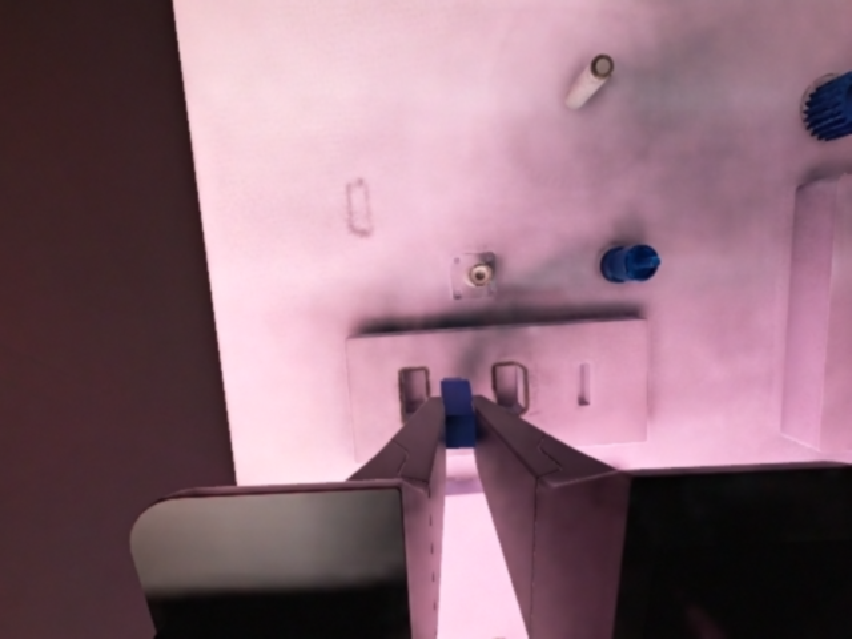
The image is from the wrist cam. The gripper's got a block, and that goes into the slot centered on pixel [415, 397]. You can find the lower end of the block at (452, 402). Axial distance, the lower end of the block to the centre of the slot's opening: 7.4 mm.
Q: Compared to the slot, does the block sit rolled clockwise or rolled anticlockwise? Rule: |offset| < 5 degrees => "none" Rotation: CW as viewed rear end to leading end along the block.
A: none
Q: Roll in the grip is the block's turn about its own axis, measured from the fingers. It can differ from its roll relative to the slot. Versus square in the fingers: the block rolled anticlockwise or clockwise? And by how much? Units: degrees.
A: Clockwise, 1.1 degrees
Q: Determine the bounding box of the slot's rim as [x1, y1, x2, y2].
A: [401, 370, 428, 424]
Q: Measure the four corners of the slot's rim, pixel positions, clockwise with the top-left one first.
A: (401, 371), (425, 370), (428, 422), (405, 424)
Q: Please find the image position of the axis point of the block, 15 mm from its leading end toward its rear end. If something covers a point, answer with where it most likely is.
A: (456, 417)
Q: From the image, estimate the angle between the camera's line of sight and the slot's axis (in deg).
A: 19.3 degrees
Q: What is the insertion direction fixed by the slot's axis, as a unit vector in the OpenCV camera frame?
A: [-0.04, -0.11, 0.99]
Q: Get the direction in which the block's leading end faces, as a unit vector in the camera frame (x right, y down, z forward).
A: [0.00, -0.07, 1.00]
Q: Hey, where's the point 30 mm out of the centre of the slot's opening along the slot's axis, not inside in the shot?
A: (415, 431)
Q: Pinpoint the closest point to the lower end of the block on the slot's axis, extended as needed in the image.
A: (415, 404)
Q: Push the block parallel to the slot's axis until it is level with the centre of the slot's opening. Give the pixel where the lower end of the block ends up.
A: (450, 395)
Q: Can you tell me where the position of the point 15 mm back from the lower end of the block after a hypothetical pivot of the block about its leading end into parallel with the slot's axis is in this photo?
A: (458, 419)
